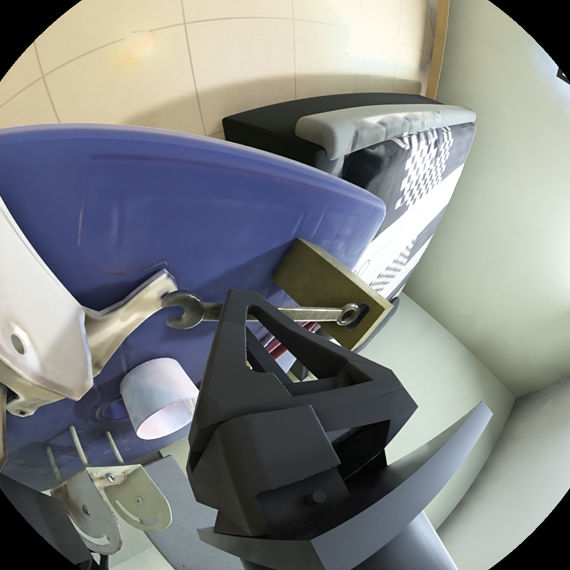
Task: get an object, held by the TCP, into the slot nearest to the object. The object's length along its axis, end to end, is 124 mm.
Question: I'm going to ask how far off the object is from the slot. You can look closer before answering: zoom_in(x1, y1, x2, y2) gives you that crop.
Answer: zoom_in(260, 260, 390, 390)
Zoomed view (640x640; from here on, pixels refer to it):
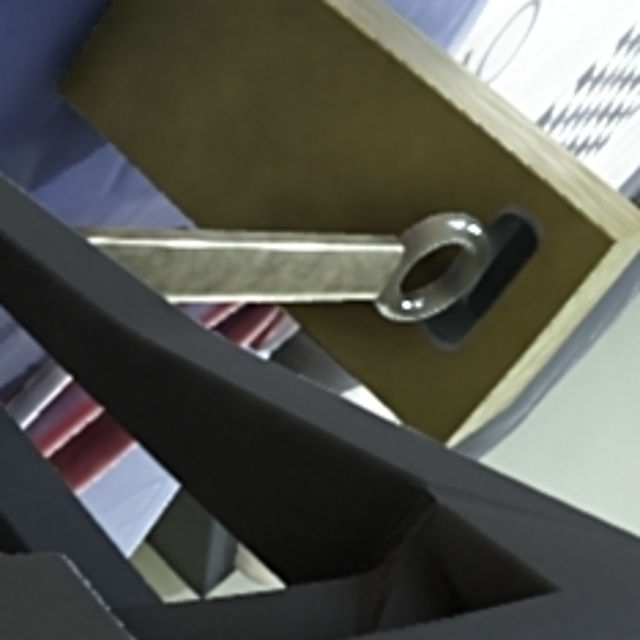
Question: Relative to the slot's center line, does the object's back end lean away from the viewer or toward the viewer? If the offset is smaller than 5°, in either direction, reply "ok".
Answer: away
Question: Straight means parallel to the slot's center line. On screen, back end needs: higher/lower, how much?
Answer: Lower, 11°
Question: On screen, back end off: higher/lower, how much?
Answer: Higher, 11°
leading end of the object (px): [476, 267]
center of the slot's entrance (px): [479, 278]
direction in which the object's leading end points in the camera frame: [0.87, 0.07, 0.48]
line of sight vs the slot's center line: 17°
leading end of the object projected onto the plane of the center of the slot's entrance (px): [478, 266]
